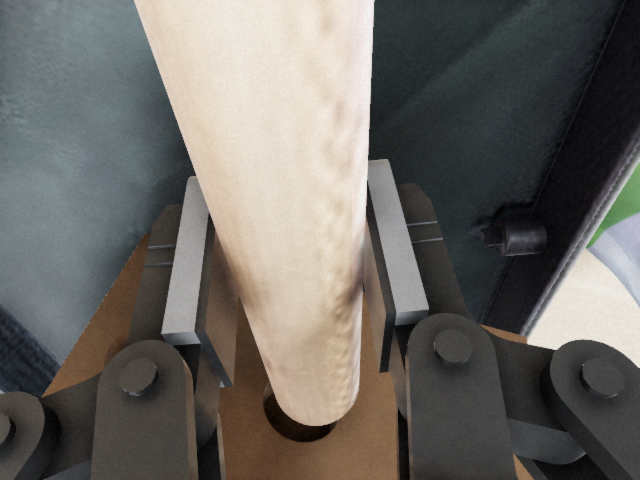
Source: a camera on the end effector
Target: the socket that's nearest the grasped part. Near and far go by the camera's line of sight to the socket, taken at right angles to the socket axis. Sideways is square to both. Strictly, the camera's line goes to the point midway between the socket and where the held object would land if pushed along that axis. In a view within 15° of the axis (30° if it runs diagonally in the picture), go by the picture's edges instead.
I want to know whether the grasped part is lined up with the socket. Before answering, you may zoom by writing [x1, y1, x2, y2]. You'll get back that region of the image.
[200, 110, 570, 480]
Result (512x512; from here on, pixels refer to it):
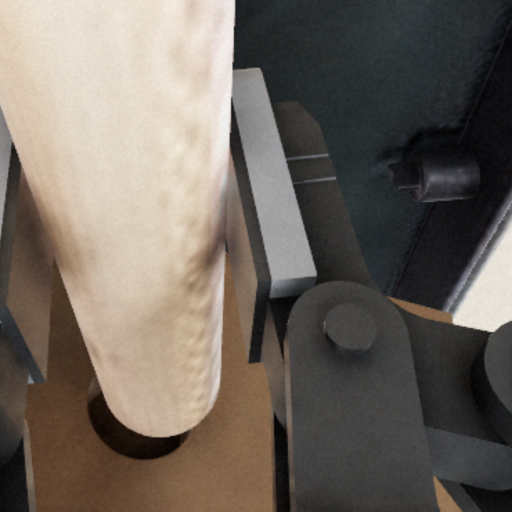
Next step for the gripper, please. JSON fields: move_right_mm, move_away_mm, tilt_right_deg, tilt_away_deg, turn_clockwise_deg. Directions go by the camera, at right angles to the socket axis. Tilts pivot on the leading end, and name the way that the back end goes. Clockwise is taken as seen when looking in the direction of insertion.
{"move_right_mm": -2.1, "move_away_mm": 3.7, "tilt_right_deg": 11, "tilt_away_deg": 8, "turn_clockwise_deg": 0}
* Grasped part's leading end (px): (161, 378)
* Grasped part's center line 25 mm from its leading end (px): (154, 332)
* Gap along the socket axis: 24.4 mm
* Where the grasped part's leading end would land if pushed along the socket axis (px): (144, 418)
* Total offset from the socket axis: 4.2 mm
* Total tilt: 14 deg
